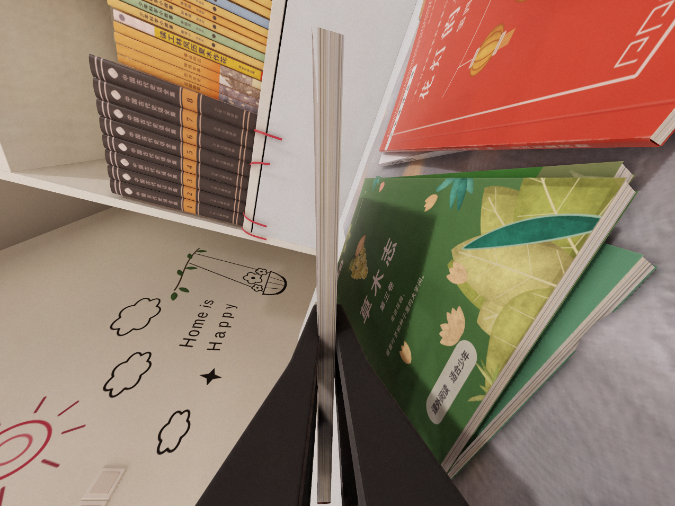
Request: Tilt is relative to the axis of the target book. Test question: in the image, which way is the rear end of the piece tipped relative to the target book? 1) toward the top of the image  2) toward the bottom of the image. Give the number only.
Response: 2

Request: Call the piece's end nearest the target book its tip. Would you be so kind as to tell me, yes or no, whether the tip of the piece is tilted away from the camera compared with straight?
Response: No

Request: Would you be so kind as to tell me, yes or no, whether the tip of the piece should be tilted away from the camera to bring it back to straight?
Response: Yes

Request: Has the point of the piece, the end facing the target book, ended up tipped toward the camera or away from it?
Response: Toward the camera

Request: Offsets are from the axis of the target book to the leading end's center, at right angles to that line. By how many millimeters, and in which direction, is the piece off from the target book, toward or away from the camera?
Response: 13 mm away from the camera

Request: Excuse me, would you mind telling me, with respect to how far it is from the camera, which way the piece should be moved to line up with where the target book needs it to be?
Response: Nearer the camera

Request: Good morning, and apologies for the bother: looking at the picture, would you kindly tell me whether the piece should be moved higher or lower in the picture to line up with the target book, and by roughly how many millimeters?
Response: Lower, by 16 mm
